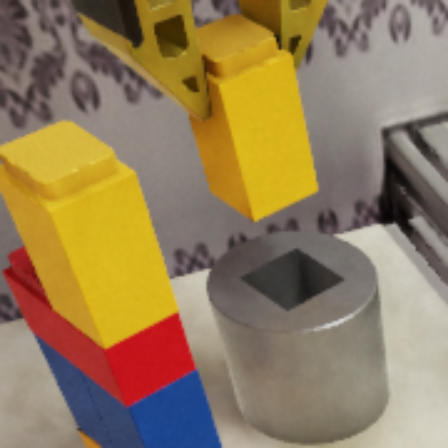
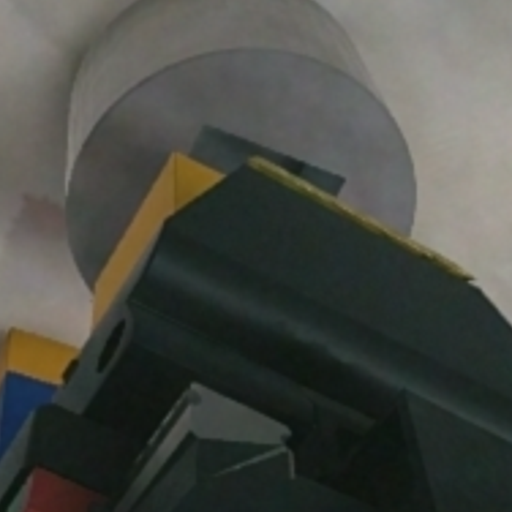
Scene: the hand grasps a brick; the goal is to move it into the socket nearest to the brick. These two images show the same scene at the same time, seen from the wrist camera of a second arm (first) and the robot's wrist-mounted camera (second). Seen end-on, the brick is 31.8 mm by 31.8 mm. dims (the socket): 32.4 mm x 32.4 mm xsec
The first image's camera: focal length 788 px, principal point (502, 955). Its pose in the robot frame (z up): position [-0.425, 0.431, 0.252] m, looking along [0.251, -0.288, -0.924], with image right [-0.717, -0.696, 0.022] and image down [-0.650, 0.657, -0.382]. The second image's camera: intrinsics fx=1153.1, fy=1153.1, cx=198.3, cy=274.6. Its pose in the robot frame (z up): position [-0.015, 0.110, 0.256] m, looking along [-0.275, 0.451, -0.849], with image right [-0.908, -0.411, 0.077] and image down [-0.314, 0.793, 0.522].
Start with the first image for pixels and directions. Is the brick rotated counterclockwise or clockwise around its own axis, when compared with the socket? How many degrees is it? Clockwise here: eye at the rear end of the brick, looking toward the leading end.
clockwise, 4 degrees
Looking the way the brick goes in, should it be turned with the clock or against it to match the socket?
Against it
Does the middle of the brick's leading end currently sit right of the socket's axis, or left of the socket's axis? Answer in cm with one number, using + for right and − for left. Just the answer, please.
-0.4
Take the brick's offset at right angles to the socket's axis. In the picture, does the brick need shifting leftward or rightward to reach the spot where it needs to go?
It needs shifting rightward.
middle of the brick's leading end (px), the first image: (264, 191)
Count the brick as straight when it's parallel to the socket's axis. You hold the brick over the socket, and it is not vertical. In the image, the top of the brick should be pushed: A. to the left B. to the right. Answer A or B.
B
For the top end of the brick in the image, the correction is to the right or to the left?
right
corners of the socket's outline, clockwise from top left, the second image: (204, 123), (347, 178), (277, 302), (140, 254)
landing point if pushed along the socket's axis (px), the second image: (198, 192)
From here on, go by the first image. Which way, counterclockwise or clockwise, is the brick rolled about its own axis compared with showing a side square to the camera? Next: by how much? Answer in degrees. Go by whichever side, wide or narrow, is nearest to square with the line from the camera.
counterclockwise, 27 degrees
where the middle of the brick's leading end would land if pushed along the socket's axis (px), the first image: (279, 266)
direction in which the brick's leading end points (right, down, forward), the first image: [0.04, 0.39, 0.92]
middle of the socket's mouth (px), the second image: (242, 217)
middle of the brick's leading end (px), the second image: (209, 255)
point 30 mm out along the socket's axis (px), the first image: (275, 189)
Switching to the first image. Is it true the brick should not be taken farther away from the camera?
Yes
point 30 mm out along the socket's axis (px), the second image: (260, 294)
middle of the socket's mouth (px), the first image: (292, 278)
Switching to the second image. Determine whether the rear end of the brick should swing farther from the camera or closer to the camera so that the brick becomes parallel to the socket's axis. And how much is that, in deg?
0 degrees
